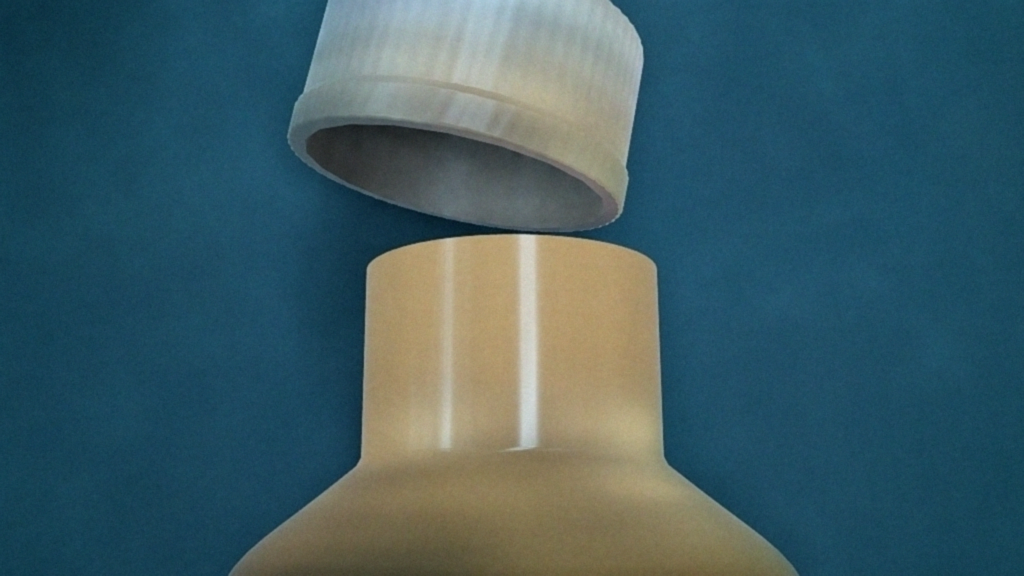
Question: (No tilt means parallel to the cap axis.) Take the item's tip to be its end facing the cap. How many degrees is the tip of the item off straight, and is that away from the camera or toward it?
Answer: 4°, away from the camera
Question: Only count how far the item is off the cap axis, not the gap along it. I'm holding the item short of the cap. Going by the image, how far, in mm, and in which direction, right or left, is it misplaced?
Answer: 9.0 mm, right
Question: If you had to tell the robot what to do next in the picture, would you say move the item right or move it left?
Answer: I'd say move it left.
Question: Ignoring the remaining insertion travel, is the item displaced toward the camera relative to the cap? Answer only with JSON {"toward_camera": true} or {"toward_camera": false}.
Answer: {"toward_camera": true}
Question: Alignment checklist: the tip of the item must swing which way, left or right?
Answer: right
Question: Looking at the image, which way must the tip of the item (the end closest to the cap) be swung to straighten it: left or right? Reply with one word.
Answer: right
